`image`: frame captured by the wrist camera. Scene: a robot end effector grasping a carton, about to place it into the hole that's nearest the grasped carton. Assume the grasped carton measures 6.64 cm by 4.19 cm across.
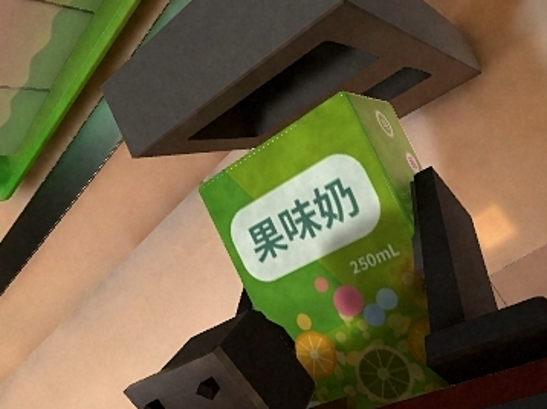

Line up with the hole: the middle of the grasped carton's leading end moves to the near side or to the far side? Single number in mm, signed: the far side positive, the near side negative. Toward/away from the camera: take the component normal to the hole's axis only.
4.5
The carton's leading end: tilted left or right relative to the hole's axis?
left
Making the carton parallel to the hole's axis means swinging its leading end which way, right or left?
right
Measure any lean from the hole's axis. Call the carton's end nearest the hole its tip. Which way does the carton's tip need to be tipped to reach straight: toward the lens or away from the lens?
Toward the lens, by 2°.
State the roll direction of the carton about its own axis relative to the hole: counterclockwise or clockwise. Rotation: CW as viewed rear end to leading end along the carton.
clockwise
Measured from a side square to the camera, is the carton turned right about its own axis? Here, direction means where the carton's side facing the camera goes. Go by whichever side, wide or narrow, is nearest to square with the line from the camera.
no
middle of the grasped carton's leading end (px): (294, 142)
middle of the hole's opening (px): (285, 98)
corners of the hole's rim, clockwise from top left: (184, 141), (327, 38), (382, 56), (257, 137)
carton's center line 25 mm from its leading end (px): (325, 204)
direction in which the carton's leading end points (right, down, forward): [-0.44, -0.90, 0.03]
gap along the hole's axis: 17.3 mm
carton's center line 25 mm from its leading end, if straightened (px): (323, 205)
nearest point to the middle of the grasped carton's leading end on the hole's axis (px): (304, 140)
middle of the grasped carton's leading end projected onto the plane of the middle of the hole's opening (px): (274, 98)
